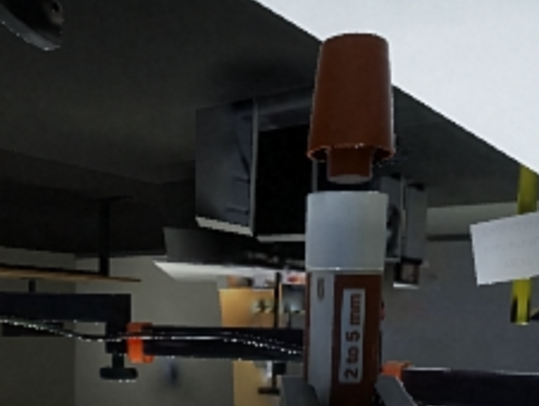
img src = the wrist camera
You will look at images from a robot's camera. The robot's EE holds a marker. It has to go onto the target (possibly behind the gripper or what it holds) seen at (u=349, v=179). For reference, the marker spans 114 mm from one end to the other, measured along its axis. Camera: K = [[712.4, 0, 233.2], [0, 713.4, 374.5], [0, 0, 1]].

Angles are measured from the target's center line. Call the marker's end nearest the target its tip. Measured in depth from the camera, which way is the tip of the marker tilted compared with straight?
Toward the camera

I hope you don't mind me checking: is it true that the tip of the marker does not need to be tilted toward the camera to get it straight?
Yes

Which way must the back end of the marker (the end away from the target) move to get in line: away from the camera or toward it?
Toward it
